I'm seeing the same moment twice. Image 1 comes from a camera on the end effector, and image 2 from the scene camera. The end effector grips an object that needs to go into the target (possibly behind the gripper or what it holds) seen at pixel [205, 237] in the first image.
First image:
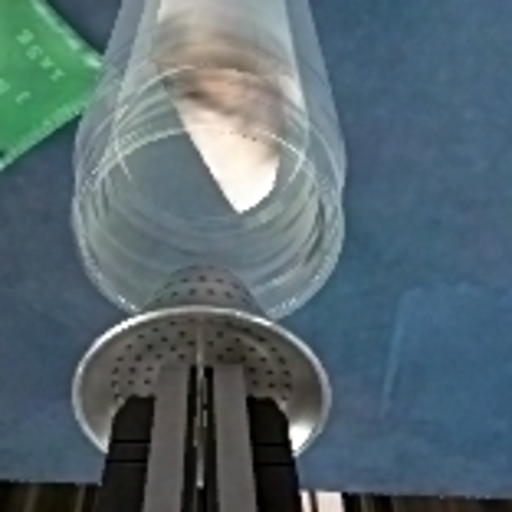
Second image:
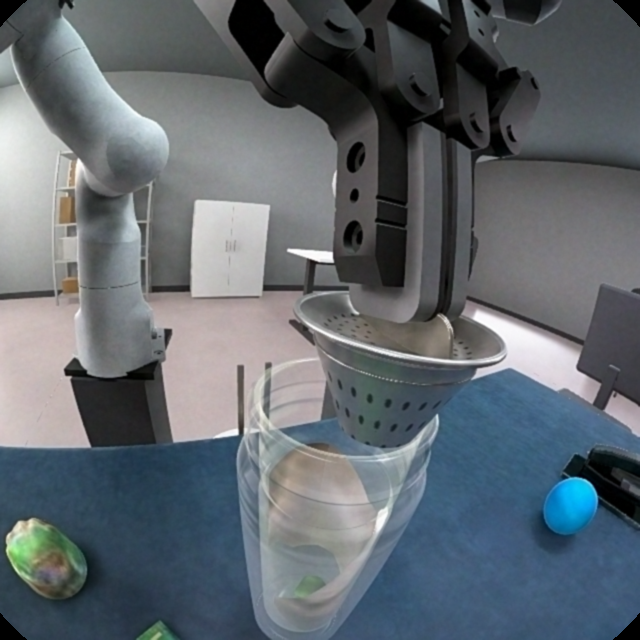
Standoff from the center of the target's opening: 1.8 mm
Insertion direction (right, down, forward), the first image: [0.04, -0.51, 0.86]
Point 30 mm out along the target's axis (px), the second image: (363, 293)
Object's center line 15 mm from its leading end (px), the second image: (391, 368)
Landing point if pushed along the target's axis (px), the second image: (375, 427)
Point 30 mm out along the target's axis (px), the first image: (201, 347)
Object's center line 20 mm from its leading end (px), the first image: (201, 374)
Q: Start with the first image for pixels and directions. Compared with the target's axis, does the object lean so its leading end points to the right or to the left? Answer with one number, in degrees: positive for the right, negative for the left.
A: -1
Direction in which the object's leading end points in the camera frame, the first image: [0.02, -0.51, 0.86]
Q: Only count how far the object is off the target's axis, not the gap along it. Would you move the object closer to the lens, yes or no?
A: Yes
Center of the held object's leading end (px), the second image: (377, 422)
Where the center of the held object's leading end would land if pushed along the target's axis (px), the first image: (202, 295)
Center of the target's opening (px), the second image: (345, 396)
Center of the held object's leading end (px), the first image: (202, 301)
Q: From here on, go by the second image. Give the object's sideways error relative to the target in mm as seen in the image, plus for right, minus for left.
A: +9.7 mm
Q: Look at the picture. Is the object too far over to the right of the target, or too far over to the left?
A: right
